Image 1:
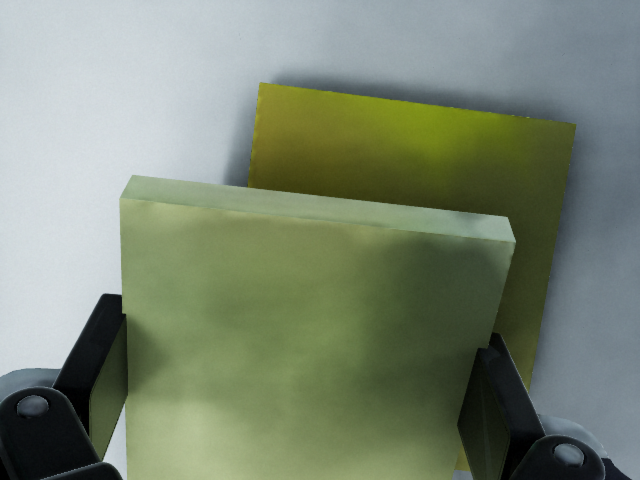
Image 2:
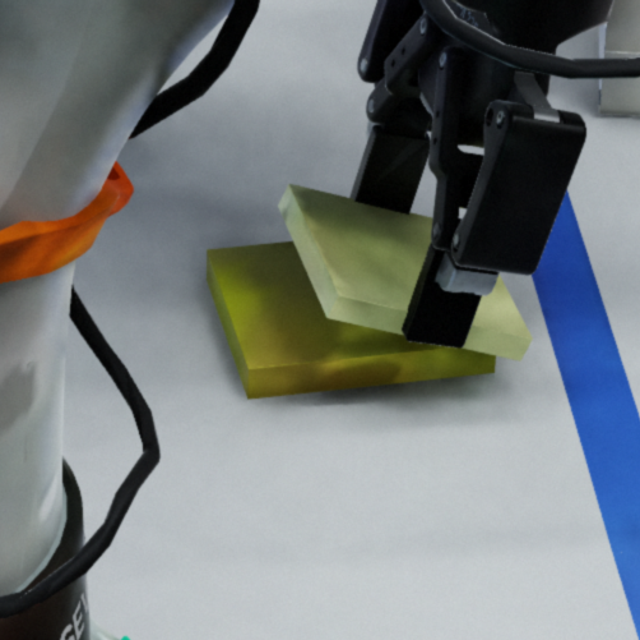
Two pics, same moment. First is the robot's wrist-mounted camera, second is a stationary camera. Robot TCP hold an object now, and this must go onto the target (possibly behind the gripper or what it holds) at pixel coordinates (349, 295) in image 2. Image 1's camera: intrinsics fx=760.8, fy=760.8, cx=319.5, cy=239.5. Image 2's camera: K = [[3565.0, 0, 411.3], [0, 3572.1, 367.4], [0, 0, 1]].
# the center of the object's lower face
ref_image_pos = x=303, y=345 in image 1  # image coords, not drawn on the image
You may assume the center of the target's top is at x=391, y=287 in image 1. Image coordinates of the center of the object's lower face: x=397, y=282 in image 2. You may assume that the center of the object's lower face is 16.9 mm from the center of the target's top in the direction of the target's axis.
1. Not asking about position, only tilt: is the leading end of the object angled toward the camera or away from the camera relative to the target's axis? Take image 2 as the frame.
toward
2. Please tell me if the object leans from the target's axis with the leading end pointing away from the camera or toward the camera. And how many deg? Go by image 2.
toward, 8.0 deg
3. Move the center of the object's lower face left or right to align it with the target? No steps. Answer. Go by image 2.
left
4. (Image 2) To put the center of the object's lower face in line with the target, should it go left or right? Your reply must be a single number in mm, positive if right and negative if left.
-17.0
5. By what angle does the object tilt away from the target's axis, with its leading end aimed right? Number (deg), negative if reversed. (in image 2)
-20.0
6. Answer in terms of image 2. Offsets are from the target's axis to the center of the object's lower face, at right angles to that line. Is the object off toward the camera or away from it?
toward
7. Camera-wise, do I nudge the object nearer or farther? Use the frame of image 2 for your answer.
farther
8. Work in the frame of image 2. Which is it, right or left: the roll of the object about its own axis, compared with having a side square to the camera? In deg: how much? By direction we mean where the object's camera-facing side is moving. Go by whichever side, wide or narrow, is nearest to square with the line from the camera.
right, 26.3 deg
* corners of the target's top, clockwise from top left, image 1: x=257, y=79, x=579, y=122, x=515, y=479, x=215, y=441
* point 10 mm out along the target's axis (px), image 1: x=395, y=295
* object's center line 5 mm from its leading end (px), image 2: x=403, y=271
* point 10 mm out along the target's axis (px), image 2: x=350, y=272
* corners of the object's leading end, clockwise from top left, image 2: x=276, y=204, x=463, y=249, x=521, y=363, x=326, y=318
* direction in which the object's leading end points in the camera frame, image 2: [-0.38, 0.82, 0.43]
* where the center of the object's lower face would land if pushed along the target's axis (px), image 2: x=395, y=322
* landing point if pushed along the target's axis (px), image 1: x=305, y=325
